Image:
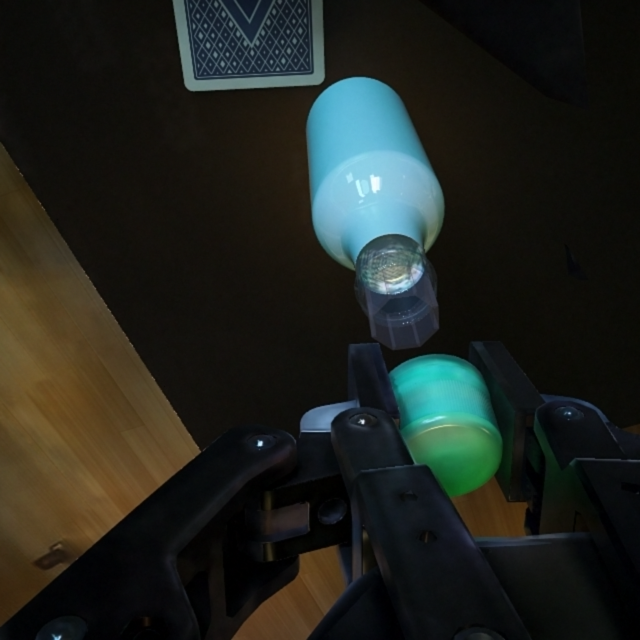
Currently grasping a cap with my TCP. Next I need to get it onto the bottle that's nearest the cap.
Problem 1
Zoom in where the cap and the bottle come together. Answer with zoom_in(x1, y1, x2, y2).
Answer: zoom_in(260, 190, 590, 520)
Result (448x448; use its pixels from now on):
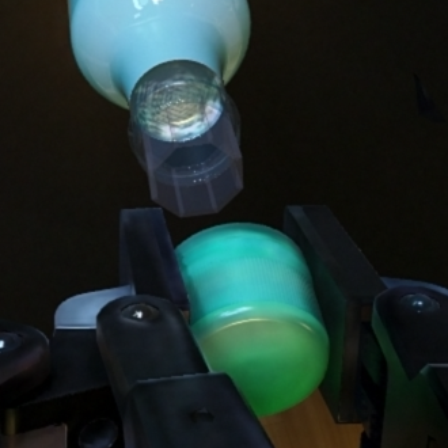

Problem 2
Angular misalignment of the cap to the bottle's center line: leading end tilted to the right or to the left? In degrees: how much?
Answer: 1 deg right

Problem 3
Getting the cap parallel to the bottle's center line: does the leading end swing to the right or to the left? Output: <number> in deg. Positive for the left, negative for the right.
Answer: 1

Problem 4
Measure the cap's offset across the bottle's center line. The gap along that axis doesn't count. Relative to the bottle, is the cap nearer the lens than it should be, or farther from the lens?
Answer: Nearer

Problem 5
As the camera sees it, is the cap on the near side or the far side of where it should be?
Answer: the near side

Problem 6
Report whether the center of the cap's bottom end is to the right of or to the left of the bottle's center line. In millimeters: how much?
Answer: 1.9 mm right

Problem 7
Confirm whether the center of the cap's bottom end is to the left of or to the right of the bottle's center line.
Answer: Right
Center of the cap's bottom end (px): [232, 280]
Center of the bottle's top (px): [196, 178]
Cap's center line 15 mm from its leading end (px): [247, 343]
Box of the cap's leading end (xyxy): [157, 221, 307, 335]
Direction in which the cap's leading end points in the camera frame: [-0.03, -0.57, 0.82]
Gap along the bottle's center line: 38.3 mm
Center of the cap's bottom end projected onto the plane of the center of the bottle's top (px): [200, 156]
